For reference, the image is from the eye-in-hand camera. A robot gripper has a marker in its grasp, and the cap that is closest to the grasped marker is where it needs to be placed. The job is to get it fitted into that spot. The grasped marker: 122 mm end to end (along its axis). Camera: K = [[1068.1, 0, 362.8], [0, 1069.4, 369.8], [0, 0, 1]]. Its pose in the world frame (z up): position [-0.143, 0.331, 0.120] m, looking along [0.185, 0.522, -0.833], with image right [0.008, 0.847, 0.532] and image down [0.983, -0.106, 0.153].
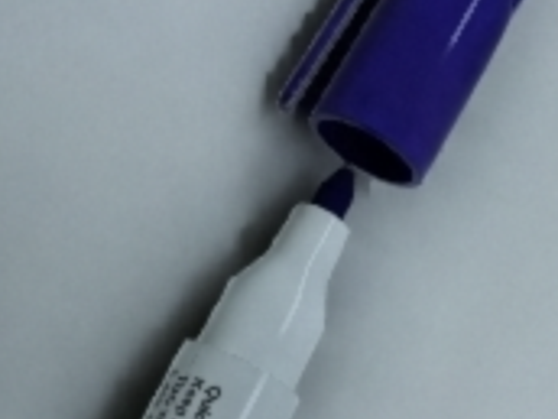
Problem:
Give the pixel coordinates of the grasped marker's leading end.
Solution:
(349, 168)

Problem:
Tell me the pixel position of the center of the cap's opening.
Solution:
(365, 152)

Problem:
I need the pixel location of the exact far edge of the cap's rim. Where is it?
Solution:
(356, 166)

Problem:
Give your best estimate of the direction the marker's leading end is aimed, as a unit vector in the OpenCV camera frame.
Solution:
[0.44, -0.87, 0.22]

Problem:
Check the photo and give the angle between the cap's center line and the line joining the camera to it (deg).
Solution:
71°

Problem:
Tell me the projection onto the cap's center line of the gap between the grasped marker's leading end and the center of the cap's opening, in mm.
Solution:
2.0 mm

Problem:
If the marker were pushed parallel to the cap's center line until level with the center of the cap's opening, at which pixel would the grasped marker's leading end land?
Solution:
(357, 154)

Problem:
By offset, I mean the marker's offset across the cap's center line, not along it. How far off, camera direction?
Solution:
2.2 mm too far from the camera.

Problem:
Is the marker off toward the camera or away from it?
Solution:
away

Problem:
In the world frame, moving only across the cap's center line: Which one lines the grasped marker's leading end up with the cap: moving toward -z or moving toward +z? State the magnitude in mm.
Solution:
+z, 2.2 mm

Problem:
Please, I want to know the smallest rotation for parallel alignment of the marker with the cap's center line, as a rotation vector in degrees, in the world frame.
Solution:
[3, 4, 0]

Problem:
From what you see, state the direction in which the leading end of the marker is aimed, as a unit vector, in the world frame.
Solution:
[-0.81, 0.58, -0.08]

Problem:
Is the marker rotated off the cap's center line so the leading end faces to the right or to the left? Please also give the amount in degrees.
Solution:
Left, 2°

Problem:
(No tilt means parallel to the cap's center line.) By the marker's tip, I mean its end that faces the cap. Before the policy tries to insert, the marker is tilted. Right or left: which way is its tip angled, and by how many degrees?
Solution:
Left, 2 degrees

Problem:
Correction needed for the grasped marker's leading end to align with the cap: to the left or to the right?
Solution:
Right

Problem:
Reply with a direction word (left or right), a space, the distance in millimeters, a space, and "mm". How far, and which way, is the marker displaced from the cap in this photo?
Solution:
left 0.6 mm

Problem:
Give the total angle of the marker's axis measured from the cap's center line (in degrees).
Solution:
5°
